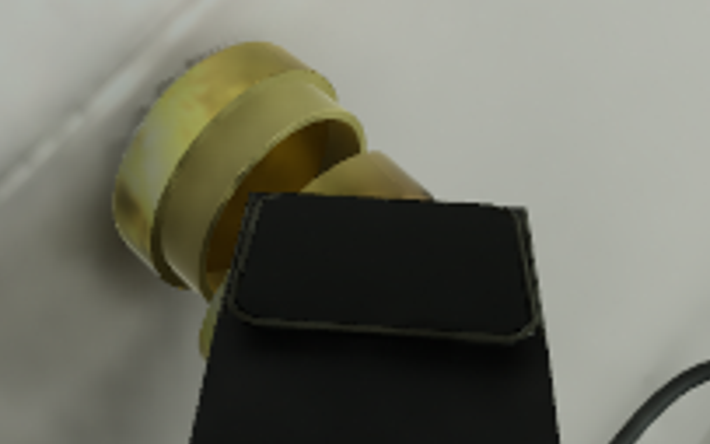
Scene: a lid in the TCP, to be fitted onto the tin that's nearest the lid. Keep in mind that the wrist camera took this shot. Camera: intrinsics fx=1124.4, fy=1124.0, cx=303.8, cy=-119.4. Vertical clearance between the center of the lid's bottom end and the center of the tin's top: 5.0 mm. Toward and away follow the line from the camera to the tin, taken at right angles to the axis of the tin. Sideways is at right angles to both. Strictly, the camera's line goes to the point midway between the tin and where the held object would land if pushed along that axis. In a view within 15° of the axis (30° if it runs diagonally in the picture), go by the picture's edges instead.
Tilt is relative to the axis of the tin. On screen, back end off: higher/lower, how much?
Lower, 4°
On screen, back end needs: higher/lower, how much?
Higher, 4°
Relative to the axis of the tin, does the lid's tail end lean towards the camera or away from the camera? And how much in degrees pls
Away, 7°
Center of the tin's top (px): (288, 211)
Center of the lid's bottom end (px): (301, 258)
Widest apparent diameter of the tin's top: 237 px
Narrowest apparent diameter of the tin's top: 111 px
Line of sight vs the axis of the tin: 62°
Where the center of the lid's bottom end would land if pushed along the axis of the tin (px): (271, 232)
